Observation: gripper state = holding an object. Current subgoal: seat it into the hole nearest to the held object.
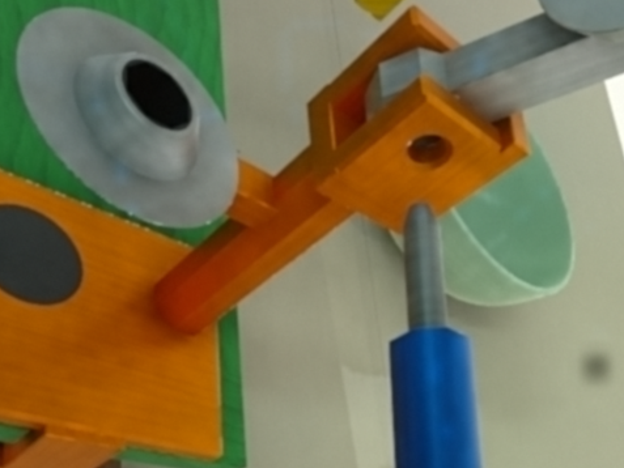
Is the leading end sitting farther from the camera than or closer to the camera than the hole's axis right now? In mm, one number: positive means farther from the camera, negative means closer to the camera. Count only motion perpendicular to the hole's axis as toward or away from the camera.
1
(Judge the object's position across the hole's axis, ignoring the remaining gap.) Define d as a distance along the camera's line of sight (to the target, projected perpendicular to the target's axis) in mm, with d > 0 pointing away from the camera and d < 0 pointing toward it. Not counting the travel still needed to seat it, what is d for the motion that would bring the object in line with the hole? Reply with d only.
-1
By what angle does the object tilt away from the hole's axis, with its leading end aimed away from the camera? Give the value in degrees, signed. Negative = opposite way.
1
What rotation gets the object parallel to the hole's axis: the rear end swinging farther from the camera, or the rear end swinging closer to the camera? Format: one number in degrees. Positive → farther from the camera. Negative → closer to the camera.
1
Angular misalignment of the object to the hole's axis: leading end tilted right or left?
right
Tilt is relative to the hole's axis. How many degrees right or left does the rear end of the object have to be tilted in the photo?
3° right.
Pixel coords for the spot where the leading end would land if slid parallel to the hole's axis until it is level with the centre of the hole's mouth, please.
[413, 161]
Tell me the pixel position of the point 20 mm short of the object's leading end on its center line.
[427, 320]
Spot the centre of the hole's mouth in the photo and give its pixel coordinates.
[427, 152]
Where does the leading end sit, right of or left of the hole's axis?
left
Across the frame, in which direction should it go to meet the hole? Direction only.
right
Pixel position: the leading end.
[419, 208]
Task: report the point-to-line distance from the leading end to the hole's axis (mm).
3
